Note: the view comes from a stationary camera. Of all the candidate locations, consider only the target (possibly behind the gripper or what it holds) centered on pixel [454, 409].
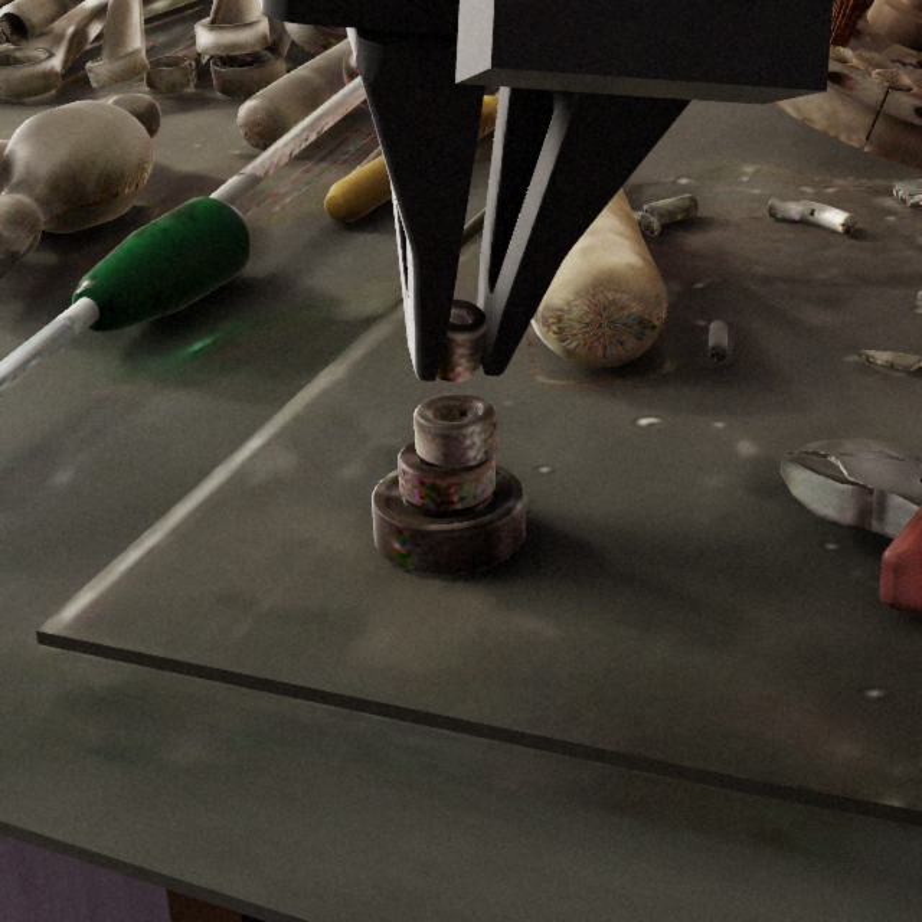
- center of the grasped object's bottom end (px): x=450, y=366
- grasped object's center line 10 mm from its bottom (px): x=457, y=324
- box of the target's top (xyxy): [413, 391, 495, 427]
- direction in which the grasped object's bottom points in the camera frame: [-0.14, 0.75, 0.65]
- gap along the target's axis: 8 mm
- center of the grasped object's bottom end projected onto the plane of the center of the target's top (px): x=452, y=403

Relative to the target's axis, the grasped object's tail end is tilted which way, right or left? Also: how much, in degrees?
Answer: 10° right

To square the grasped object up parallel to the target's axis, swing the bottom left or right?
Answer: right

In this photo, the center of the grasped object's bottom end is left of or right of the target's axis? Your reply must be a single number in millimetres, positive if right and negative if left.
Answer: 0

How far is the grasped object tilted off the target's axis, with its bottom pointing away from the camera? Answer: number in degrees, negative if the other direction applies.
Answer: 14

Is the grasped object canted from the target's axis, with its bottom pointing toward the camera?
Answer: no

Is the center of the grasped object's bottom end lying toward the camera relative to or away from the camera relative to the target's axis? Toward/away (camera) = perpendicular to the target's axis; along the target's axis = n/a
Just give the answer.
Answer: away
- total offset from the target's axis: 3 mm
